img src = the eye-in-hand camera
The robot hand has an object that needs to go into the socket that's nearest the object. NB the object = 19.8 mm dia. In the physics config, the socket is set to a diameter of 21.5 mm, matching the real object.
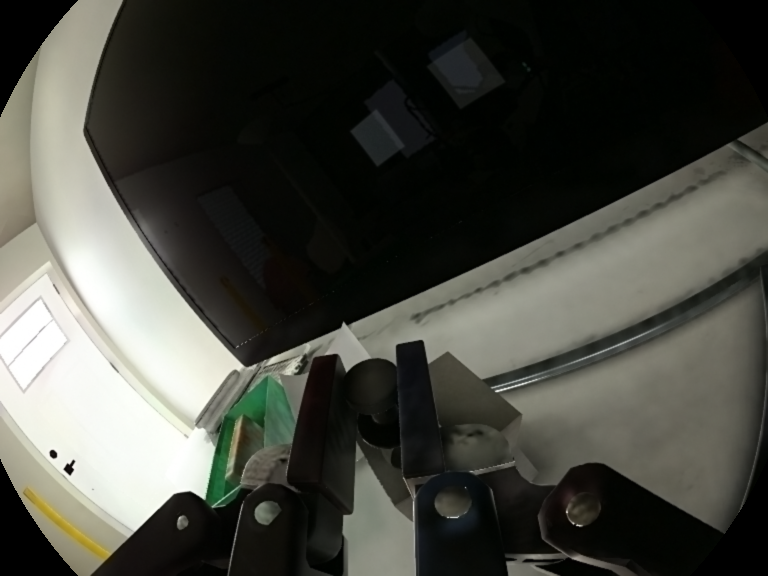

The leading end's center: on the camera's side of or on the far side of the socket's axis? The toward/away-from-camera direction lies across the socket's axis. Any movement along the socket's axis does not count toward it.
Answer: far side

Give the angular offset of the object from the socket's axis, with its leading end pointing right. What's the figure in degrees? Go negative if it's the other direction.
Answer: -1

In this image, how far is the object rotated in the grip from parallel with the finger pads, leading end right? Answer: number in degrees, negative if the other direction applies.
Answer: 3
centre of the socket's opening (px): (412, 441)
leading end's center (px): (389, 422)
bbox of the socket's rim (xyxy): [381, 414, 444, 470]
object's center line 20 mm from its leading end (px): (371, 384)
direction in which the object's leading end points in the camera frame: [0.25, 0.82, 0.52]
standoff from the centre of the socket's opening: 11 mm
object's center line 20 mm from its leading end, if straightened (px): (370, 384)
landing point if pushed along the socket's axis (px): (398, 438)
